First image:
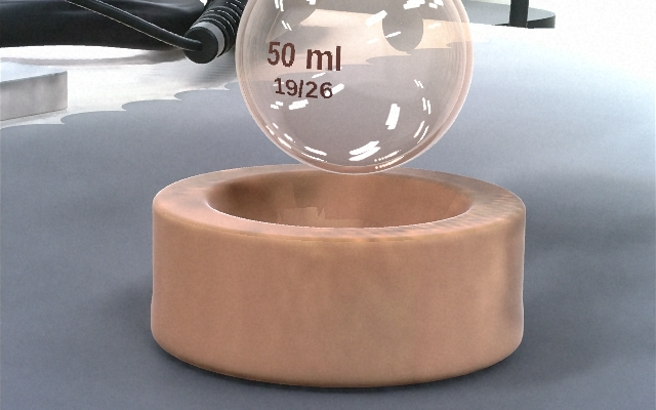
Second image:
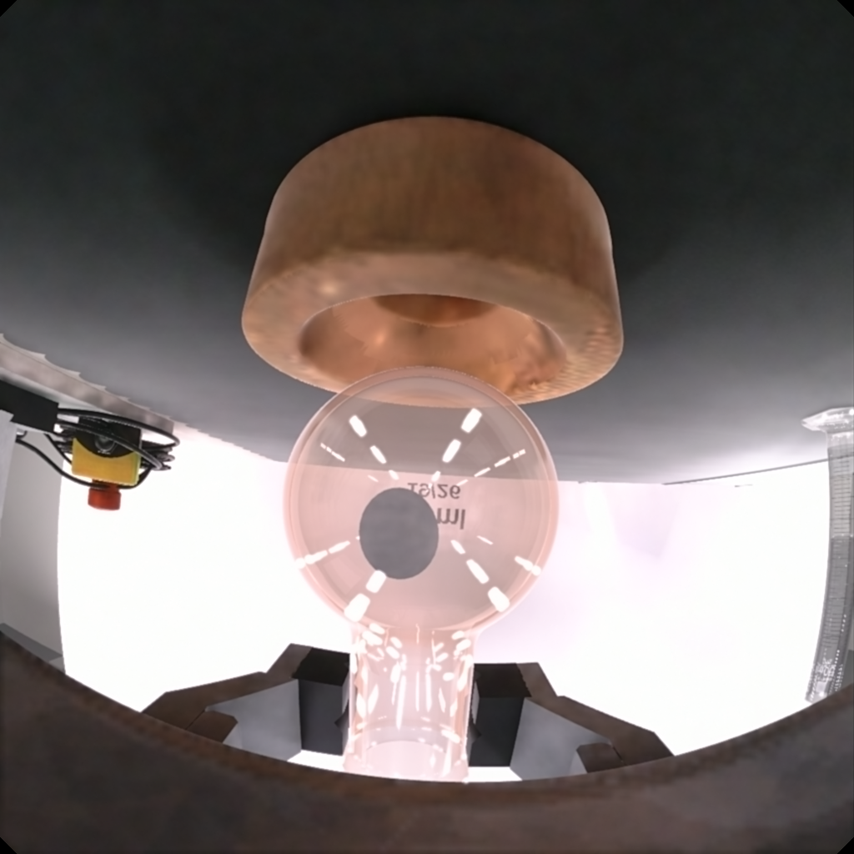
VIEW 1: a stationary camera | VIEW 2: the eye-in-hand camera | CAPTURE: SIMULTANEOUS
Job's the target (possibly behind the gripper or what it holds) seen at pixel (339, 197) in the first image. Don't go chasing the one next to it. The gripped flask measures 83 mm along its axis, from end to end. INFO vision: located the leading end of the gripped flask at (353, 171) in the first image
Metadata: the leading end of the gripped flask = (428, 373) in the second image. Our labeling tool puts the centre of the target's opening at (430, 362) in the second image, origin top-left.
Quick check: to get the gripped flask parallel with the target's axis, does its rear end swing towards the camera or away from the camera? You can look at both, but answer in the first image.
away
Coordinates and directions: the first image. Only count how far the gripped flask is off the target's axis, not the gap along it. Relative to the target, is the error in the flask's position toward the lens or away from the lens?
Away from the lens
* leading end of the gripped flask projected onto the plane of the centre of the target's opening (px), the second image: (429, 351)
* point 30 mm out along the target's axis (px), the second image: (421, 506)
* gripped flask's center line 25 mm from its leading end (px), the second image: (420, 503)
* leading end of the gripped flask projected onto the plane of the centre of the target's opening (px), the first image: (353, 192)
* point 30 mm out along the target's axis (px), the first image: (341, 57)
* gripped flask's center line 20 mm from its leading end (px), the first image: (354, 80)
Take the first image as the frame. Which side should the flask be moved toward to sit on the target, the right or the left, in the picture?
left
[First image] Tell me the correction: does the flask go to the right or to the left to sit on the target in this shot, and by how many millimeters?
To the left, 3 millimeters
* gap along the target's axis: 4 mm
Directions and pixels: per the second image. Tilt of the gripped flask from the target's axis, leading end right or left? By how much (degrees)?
0.5° left
